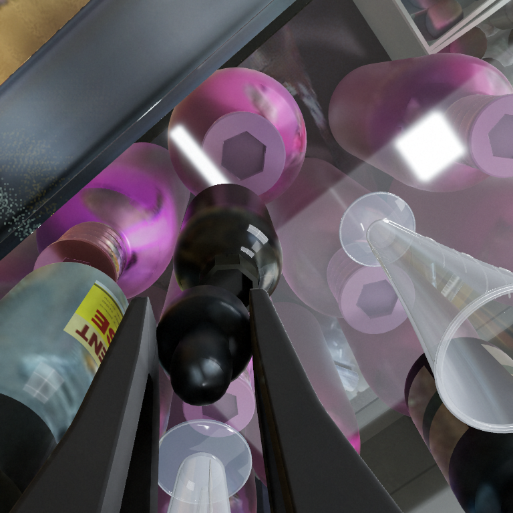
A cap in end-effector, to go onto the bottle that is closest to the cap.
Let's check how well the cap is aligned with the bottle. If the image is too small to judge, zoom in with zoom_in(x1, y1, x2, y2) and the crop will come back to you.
zoom_in(80, 240, 340, 500)
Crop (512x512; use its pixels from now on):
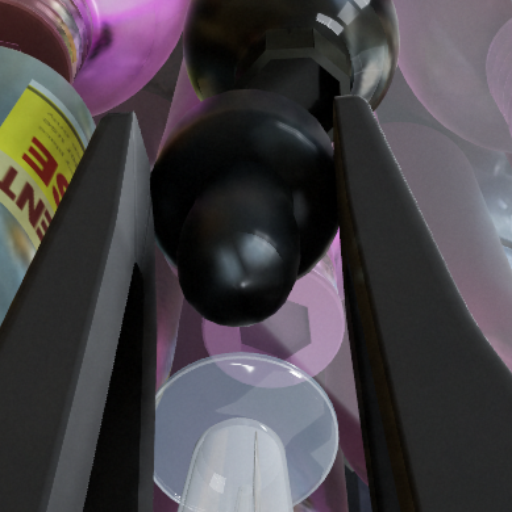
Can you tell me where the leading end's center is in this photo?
[248, 174]
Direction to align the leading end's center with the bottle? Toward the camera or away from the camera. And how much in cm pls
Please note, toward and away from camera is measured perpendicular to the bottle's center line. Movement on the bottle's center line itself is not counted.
toward, 0.24 cm
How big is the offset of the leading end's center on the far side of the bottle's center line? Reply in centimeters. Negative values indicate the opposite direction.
0.24
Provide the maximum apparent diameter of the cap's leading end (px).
180 px
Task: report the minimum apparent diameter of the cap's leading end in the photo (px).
172 px
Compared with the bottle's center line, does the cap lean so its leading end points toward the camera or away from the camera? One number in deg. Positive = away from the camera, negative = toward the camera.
9
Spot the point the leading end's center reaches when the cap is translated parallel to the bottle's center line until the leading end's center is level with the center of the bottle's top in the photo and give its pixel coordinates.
[252, 117]
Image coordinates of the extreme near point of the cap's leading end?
[250, 86]
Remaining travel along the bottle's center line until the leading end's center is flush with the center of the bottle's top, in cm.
1.83 cm
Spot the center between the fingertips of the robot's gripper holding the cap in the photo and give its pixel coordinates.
[238, 134]
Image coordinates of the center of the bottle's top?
[293, 102]
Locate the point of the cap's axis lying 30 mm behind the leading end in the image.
[237, 266]
